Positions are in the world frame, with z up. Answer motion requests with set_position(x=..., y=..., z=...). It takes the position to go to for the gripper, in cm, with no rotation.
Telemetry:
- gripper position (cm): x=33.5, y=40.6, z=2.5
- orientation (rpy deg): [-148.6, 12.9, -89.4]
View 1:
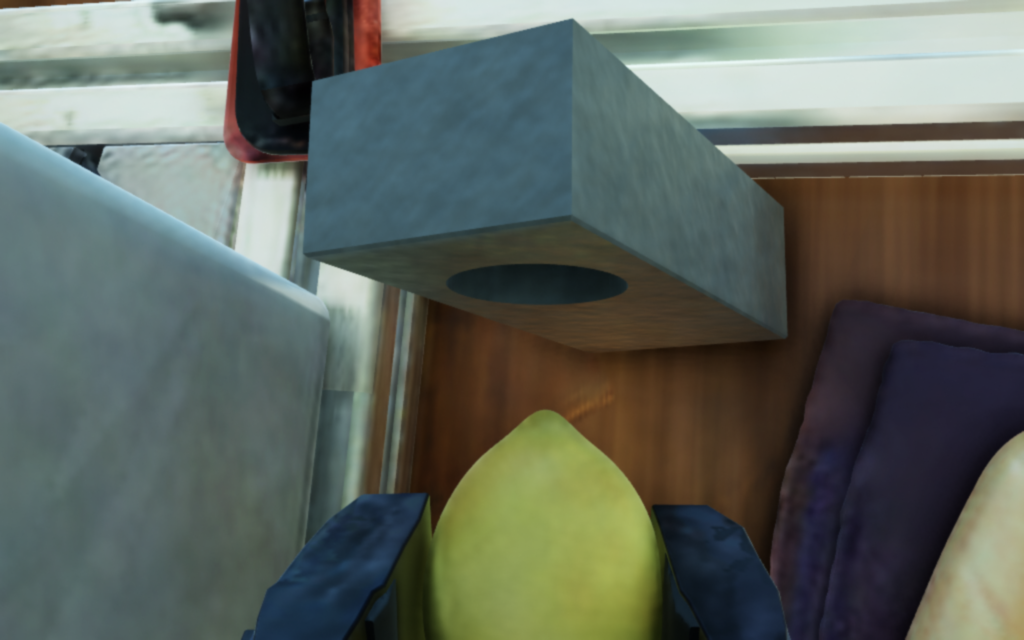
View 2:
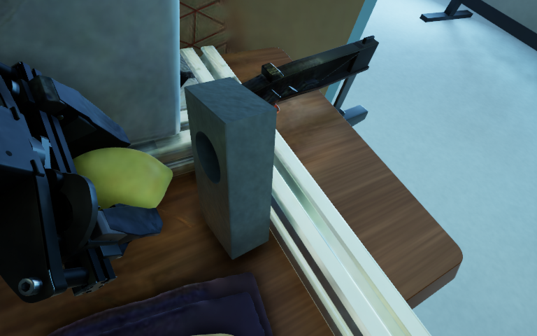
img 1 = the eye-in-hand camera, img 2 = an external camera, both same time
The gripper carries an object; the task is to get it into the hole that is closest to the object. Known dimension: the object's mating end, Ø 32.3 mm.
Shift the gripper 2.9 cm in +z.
set_position(x=33.5, y=40.6, z=5.4)
